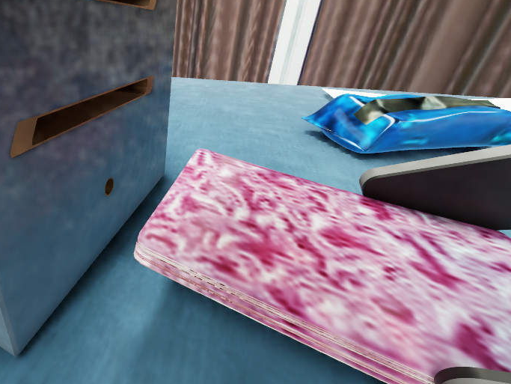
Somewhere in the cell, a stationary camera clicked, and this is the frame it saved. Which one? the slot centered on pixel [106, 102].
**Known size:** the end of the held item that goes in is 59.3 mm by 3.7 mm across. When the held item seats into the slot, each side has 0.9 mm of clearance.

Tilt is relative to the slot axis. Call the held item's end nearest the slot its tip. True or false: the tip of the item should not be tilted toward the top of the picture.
True
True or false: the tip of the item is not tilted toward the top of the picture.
False
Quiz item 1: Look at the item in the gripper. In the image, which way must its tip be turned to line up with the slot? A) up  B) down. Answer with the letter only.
B
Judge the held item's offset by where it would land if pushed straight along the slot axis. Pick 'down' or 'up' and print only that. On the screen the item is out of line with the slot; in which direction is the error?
down
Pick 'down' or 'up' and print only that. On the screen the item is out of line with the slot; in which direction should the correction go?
up
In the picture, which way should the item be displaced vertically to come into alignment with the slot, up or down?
Up
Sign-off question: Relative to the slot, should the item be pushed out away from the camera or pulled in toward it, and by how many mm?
In toward the camera, 13.0 mm
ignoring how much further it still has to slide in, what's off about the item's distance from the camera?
it's too far
